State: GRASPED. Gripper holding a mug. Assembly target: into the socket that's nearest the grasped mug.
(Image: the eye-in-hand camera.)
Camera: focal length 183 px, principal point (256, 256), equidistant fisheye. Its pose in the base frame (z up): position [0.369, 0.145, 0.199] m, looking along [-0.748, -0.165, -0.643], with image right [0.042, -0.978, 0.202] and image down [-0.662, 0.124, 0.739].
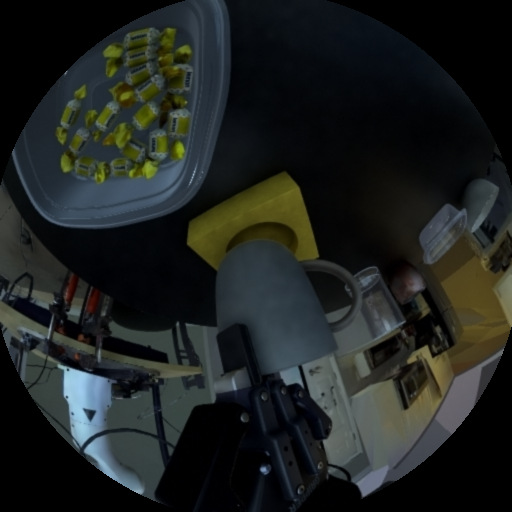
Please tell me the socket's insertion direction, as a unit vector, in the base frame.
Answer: [0.00, 0.00, -1.00]
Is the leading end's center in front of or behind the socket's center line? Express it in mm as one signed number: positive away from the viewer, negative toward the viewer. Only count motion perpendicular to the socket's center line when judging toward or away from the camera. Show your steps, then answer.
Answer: Leading end at (254, 261), socket at (263, 251)
Gap along the axis ≈ 11.8 mm
Pushed straight in, it lands at (252, 252)
Its miss has a component of 2.4 px toward the viewer
Scale that way ≈ 0.62 px/mm
Offset = 2.4 / 0.62 = 3.9 mm
Final answer: -3.9
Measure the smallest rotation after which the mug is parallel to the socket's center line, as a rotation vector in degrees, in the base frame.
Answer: [-1, 3, 0]
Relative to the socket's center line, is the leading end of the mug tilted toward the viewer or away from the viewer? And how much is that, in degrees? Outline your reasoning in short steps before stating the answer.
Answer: If it were straight, the mug would be seen about 51° from end-on
It's seen about 55° from end-on
Its rear end leans 55 - 51 = 4° away from the viewer, so its leading end points toward the viewer
Final answer: toward, 4 degrees
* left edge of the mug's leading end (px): (223, 270)
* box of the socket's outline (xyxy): [225, 221, 298, 274]
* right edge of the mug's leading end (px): (285, 251)
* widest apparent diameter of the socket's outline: 74 px
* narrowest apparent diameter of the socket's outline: 50 px
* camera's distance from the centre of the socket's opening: 19.4 cm
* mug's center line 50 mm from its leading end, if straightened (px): (265, 305)
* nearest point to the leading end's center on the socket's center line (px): (265, 260)
